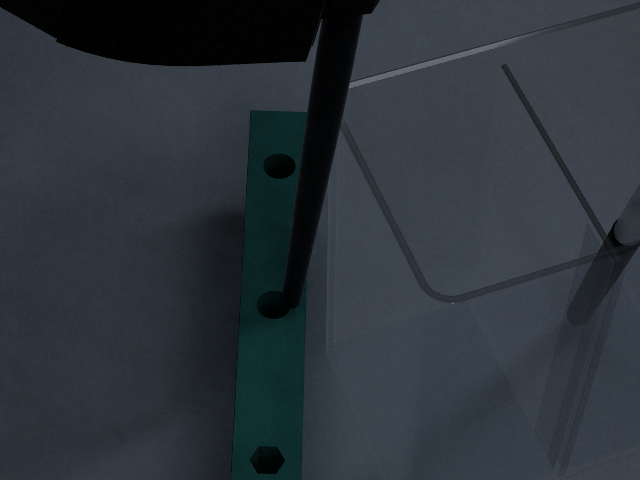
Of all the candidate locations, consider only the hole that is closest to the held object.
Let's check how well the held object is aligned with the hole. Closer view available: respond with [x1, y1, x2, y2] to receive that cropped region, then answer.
[240, 220, 370, 350]
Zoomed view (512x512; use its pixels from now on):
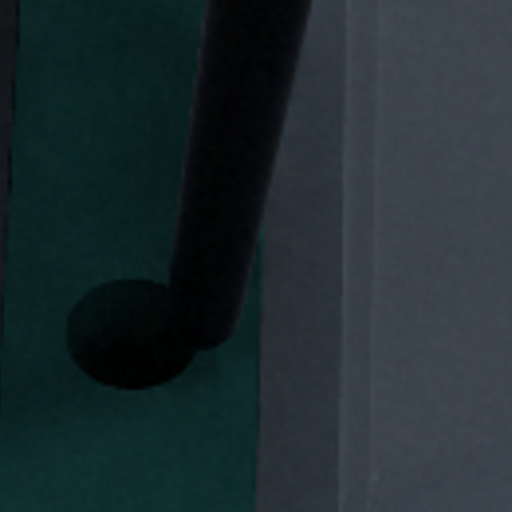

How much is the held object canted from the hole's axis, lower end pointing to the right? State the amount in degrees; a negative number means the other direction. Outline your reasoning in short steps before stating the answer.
Lower end at [198, 332]
30 mm back along its center line: [250, 47]
If it were straight, that would be at [206, 30]
The difference has a component of 44.3 px to the right
At about 17.79 px/mm, that's 44.3 / 17.79 = 2.5 mm
Its tail end leans asin(2.5 / 30) = 5° that way, so its lower end points to the left
Final answer: -5

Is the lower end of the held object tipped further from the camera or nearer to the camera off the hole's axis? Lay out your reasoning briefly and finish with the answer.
Lower end at [198, 332]
30 mm back along its center line: [250, 47]
If it were straight, that would be at [206, 30]
The difference has a component of 14.5 px nearer to the camera
At about 14.25 px/mm, that's 14.5 / 14.25 = 1.0 mm
Its tail end leans asin(1.0 / 30) = 2° that way, so its lower end points further from the camera
Final answer: Further

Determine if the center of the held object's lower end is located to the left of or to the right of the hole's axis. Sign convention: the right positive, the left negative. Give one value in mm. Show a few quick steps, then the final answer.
Lower end at [198, 332], hole at [132, 333]
Gap along the axis ≈ 3.0 mm
Pushed straight in, it lands at [198, 361]
Its miss has a component of 65.8 px to the right
Scale that way ≈ 16.69 px/mm
Offset = 65.8 / 16.69 = 3.9 mm
Final answer: +3.9

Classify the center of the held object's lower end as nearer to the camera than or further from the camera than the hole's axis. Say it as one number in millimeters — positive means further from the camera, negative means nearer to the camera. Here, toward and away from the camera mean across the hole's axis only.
-1.9

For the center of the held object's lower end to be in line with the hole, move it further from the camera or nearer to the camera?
Further

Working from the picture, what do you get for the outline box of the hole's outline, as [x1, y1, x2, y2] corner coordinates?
[65, 278, 200, 389]

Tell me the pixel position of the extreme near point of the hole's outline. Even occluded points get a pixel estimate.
[131, 389]

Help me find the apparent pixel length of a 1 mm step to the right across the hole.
16.7

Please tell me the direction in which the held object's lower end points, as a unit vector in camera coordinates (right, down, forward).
[-0.11, 0.56, 0.82]

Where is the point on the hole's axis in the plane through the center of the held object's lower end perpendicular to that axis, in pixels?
[133, 305]
